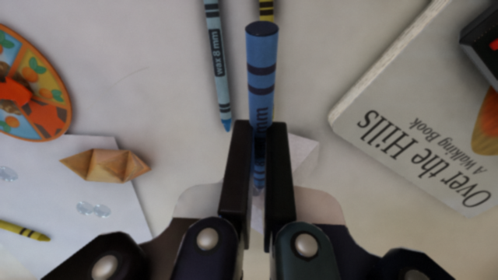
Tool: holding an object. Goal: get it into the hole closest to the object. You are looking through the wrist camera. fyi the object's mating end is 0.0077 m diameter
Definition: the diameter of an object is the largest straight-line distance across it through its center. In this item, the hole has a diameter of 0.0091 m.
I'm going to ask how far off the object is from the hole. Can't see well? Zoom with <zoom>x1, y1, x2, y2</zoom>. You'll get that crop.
<zoom>220, 130, 320, 230</zoom>
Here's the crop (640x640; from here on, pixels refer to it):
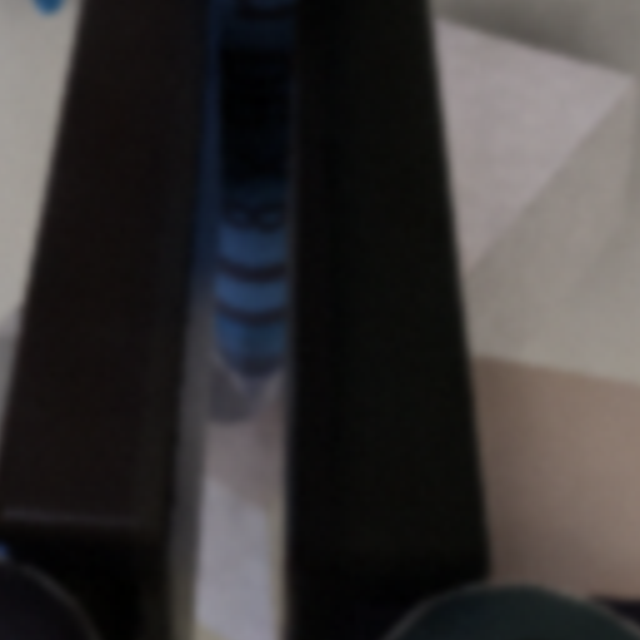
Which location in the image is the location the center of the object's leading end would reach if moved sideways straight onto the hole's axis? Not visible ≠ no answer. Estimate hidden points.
(227, 382)
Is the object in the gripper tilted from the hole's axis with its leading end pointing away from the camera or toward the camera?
Away
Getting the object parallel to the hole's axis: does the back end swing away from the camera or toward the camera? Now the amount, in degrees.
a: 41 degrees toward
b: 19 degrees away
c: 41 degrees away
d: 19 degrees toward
b
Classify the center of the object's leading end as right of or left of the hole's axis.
Right
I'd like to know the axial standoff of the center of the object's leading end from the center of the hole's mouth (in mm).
0 mm
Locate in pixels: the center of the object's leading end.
(254, 386)
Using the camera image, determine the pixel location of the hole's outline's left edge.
(174, 387)
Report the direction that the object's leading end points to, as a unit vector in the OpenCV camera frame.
[0.03, 0.62, 0.78]
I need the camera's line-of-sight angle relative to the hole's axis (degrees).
45 degrees
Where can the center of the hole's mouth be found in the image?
(227, 384)
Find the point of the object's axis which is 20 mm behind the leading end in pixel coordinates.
(256, 266)
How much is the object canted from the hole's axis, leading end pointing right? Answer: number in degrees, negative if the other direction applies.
-2
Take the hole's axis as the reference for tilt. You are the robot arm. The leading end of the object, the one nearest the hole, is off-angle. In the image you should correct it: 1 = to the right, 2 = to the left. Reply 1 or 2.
1
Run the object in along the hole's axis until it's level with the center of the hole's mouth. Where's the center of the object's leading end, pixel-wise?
(254, 387)
